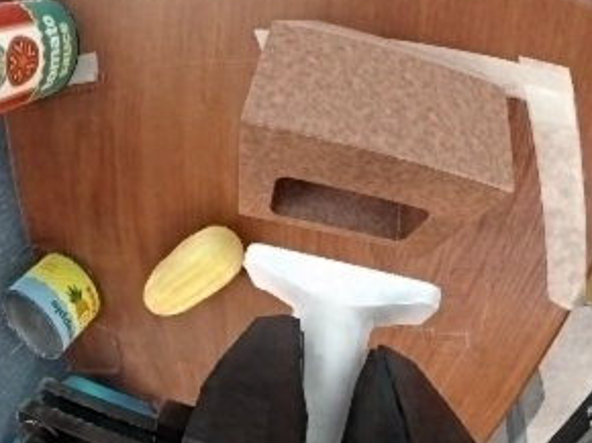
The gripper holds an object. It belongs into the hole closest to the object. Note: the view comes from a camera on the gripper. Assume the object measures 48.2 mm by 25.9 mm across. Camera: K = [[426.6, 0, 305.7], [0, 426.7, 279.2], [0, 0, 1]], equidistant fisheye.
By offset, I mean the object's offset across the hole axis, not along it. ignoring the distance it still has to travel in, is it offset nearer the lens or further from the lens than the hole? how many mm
nearer the lens, 29 mm
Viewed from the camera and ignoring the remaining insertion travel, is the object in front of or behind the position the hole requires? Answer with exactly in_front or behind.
in_front
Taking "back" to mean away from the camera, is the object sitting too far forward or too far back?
too far forward
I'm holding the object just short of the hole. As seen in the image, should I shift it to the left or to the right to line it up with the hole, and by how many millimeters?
To the left, 2 mm
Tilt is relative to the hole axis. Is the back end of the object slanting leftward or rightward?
It slants leftward.
